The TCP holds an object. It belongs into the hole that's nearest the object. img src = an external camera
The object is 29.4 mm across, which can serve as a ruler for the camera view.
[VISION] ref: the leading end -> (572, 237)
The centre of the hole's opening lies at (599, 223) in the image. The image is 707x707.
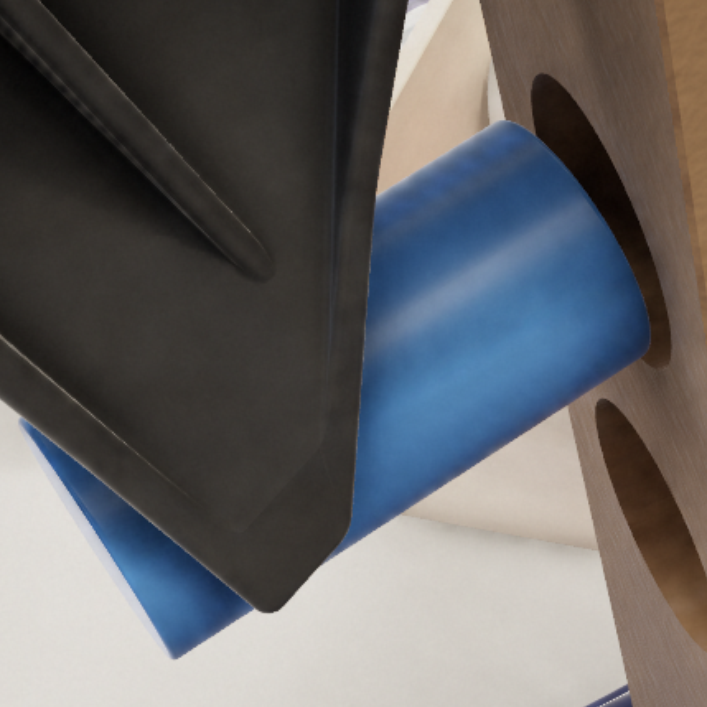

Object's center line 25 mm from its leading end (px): (376, 361)
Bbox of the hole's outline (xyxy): [531, 73, 671, 369]
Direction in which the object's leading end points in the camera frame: [0.82, -0.53, 0.19]
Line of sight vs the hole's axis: 77°
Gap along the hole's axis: 3 mm
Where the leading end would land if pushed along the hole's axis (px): (600, 225)
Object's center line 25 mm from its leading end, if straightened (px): (357, 329)

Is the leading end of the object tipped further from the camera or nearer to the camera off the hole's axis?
Further

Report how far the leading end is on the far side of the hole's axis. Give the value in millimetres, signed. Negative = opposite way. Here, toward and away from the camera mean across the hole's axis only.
0

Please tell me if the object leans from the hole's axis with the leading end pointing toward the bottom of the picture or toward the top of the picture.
Up
